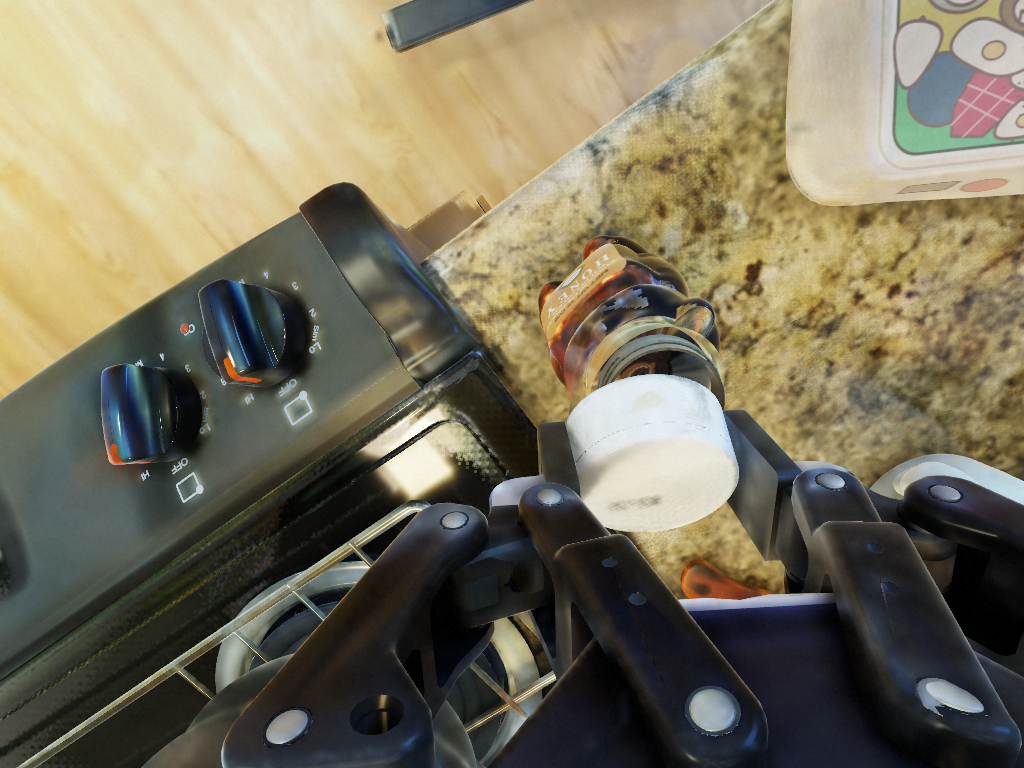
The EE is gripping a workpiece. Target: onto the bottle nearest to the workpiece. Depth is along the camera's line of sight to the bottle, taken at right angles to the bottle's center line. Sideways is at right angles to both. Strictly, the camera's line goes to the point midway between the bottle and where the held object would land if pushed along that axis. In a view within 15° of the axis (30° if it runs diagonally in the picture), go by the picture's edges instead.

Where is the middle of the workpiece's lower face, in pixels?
(642, 429)
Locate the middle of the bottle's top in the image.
(664, 405)
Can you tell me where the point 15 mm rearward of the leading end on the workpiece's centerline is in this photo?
(652, 476)
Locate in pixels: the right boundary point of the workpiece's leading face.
(720, 403)
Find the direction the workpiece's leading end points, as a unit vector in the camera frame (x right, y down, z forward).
[-0.03, -0.71, 0.70]
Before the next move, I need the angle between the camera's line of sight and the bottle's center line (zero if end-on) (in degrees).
25.2°
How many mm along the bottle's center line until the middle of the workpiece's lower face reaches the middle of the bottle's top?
10 mm
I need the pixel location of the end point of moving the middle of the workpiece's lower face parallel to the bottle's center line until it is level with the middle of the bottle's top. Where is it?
(635, 414)
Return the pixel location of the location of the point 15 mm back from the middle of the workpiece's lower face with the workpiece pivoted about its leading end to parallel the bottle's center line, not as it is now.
(654, 454)
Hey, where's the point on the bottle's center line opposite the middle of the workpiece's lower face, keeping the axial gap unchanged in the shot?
(672, 419)
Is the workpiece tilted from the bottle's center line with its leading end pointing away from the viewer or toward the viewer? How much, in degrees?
toward, 23.5°
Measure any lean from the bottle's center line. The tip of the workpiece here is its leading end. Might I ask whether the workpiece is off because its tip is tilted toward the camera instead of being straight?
Yes
